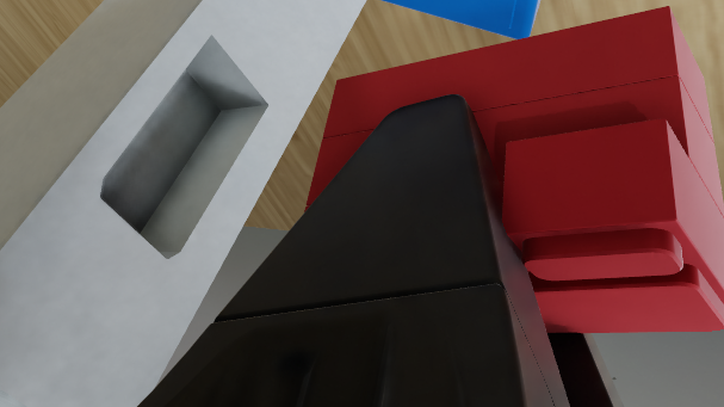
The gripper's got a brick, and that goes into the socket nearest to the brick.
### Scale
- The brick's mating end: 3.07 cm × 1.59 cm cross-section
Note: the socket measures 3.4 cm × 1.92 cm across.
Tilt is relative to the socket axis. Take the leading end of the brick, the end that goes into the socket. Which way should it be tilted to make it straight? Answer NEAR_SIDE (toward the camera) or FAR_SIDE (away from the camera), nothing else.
FAR_SIDE

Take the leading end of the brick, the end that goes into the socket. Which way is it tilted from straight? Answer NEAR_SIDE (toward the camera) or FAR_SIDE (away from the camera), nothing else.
NEAR_SIDE

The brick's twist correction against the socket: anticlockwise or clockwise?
The twist correction is clockwise.

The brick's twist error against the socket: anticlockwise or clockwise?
The twist error is anticlockwise.

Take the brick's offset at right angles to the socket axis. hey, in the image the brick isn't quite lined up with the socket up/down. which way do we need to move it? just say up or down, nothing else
up

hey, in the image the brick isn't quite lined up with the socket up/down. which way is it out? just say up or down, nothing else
down

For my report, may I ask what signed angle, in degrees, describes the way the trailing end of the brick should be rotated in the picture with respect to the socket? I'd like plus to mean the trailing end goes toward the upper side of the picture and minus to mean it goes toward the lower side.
-4.3°

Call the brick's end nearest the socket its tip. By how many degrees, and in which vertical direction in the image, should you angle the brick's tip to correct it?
4.3° up

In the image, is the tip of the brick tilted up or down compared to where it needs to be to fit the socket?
down

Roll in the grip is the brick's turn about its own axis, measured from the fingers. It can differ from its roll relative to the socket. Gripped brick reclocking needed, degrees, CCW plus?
-11.5°

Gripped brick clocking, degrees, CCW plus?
+11.5°

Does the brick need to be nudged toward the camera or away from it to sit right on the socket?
Away from it

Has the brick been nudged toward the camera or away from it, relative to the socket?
Toward it

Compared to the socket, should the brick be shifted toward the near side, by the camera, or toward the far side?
Toward the far side, 3.3 mm.
